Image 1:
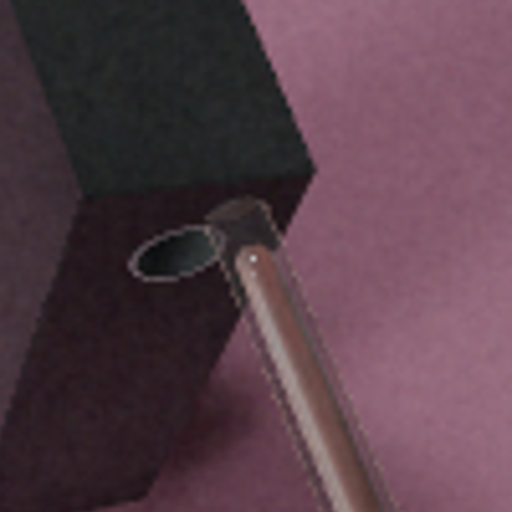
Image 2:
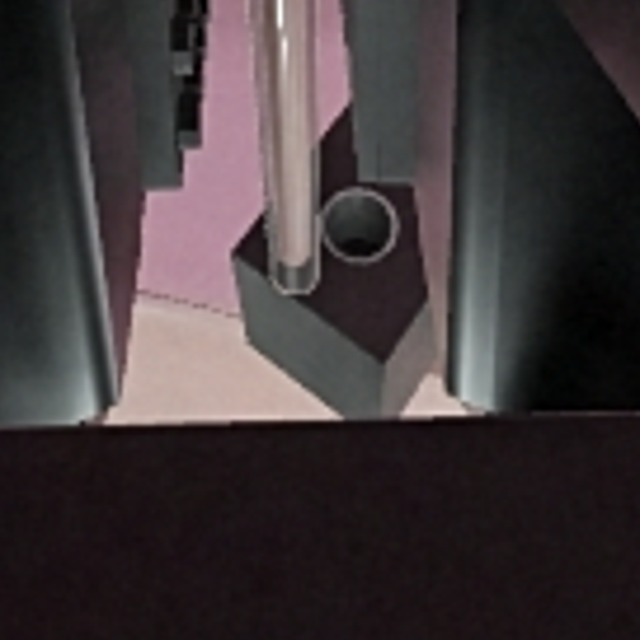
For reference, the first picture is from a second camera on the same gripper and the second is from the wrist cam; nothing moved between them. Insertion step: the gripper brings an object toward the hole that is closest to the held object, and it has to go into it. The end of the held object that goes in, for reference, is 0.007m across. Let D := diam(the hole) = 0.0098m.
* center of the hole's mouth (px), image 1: (179, 254)
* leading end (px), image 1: (233, 209)
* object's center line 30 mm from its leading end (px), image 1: (337, 457)
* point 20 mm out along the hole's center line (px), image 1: (239, 405)
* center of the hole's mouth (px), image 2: (358, 225)
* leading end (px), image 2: (295, 275)
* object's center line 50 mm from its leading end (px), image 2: (284, 42)
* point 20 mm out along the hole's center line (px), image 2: (358, 159)
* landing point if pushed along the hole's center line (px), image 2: (295, 281)
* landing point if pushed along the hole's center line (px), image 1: (226, 192)
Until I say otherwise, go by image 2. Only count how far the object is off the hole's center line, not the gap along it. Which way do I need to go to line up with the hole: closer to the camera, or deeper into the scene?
Deeper into the scene.
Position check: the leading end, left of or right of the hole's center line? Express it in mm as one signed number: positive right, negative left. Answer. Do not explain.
-9
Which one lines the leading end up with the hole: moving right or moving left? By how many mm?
right, 9 mm
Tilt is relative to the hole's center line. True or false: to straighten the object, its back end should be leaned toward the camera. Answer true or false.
true
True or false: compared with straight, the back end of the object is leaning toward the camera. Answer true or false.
false
